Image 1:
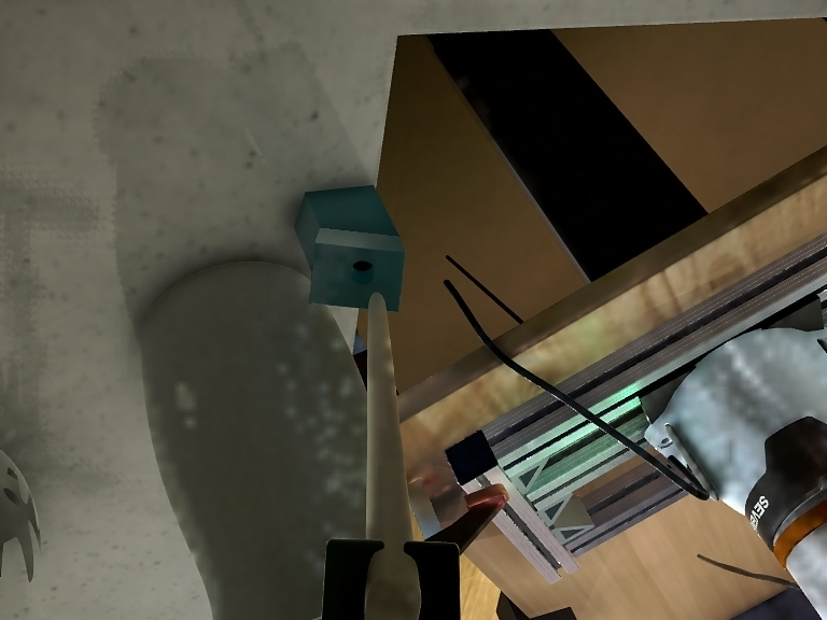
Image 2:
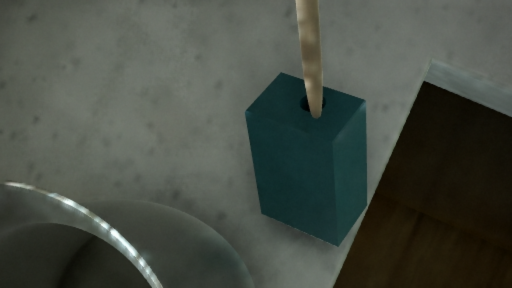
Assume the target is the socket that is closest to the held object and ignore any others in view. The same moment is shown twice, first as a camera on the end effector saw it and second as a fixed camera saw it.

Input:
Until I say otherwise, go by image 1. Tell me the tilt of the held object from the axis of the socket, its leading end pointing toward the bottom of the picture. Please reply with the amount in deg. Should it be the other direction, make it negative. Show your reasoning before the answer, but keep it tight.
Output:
Leading end at (376, 295)
50 mm back along its center line: (378, 326)
If it were straight, that would be at (379, 327)
The difference has a component of 1.2 px toward the top of the picture
At about 3.54 px/mm, that's 1.2 / 3.54 = 0.3 mm
Its tail end leans asin(0.3 / 50) = 0° that way
=> 0
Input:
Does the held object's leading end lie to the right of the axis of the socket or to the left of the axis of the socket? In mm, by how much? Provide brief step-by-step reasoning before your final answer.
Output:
Leading end at (376, 295), socket at (362, 272)
Gap along the axis ≈ 2.2 mm
Pushed straight in, it lands at (376, 294)
Its miss has a component of 13.7 px to the right
Scale that way ≈ 3.05 px/mm
Offset = 13.7 / 3.05 = 4.5 mm
=> Right, 4.5 mm
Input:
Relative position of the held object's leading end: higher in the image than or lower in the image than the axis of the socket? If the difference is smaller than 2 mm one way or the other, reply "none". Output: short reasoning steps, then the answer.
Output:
Leading end at (376, 295), socket at (362, 272)
Gap along the axis ≈ 2.2 mm
Pushed straight in, it lands at (376, 294)
Its miss has a component of 21.9 px toward the bottom of the picture
Scale that way ≈ 3.0 px/mm
Offset = 21.9 / 3.0 = 7.3 mm
=> Lower
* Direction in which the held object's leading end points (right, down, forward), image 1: [-0.05, -0.18, 0.98]
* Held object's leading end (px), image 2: (316, 116)
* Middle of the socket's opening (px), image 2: (312, 102)
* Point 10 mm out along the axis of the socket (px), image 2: (310, 76)
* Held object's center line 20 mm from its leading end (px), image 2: (312, 61)
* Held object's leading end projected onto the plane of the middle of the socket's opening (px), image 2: (316, 122)
